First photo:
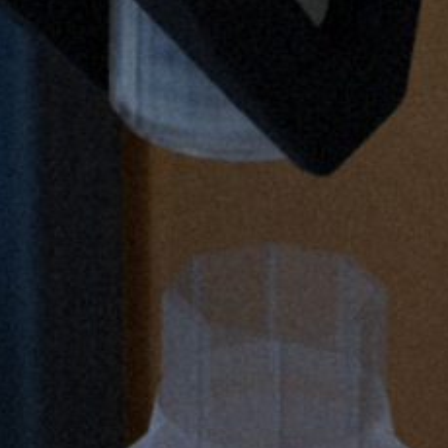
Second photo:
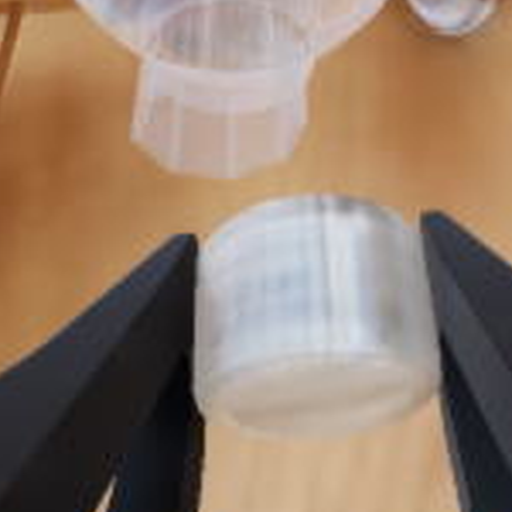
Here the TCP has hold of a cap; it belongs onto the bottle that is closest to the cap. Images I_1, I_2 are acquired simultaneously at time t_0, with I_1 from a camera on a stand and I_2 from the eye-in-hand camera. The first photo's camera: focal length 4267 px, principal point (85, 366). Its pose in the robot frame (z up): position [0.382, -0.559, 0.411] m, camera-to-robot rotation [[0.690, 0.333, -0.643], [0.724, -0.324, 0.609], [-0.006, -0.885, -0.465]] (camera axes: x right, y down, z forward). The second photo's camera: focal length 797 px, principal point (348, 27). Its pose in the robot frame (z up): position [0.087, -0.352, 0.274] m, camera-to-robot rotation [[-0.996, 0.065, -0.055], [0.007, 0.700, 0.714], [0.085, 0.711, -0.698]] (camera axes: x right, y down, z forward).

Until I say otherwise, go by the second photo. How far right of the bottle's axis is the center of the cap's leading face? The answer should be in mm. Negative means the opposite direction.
12.1
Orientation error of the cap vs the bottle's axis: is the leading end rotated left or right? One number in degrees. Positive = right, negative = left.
0
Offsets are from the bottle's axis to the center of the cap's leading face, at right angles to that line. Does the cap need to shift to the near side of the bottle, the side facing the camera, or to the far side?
near
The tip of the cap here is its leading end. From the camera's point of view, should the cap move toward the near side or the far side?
Toward the near side.
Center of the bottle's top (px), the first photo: (275, 290)
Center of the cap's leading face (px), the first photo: (244, 111)
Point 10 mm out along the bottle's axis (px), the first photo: (277, 205)
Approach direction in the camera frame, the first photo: [0.01, 0.89, 0.46]
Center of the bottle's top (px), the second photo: (219, 131)
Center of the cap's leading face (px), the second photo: (311, 248)
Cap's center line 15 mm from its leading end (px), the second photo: (318, 364)
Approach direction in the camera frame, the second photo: [-0.08, -0.71, 0.70]
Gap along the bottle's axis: 15.0 mm
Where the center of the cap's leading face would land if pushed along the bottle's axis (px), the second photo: (305, 154)
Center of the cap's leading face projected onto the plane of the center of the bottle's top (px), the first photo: (243, 236)
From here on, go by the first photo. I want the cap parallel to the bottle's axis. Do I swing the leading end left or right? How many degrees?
0°
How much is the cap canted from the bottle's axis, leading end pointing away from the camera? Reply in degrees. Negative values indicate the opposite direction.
0
